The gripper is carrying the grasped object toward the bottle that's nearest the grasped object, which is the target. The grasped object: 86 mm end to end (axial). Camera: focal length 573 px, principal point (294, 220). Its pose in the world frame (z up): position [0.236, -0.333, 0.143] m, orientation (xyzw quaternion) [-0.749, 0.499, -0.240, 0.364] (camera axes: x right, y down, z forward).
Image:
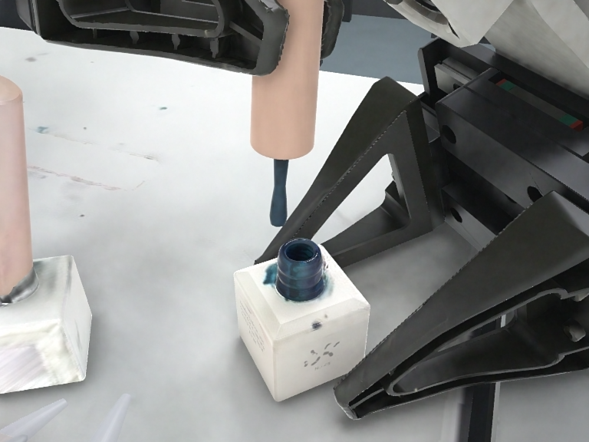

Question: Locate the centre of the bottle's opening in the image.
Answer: (299, 250)

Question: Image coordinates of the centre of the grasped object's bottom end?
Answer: (277, 225)

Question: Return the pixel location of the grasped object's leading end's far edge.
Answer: (277, 220)

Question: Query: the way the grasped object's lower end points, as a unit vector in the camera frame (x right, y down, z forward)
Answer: [-0.06, 0.80, 0.60]

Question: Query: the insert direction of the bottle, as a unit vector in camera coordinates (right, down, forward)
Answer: [0.00, 0.78, 0.62]

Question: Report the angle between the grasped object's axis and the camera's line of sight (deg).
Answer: 52

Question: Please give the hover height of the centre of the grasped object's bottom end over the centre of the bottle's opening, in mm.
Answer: 5.2

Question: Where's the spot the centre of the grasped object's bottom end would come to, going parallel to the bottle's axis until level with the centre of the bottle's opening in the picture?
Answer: (278, 239)

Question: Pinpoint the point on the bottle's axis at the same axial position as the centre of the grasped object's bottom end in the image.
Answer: (300, 235)

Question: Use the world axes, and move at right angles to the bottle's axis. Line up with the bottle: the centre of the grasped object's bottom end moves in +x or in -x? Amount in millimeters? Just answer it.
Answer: 1.8 mm -x

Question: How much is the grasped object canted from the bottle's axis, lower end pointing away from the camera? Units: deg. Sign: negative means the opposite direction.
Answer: -1

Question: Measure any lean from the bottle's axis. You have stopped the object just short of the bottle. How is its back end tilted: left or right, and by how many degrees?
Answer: Right, 4°

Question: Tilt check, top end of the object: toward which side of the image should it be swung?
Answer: Left

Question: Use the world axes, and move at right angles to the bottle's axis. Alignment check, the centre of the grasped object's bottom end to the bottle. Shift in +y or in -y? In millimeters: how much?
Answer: 7.2 mm -y

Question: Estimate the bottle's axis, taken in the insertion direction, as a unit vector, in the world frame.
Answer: [0.00, 0.00, -1.00]

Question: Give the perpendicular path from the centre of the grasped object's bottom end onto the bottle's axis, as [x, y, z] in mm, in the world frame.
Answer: [-1.8, -7.2, 0.0]

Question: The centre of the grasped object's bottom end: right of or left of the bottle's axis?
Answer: left

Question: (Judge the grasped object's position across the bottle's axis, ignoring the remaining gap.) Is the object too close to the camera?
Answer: No.

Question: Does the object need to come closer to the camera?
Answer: Yes.
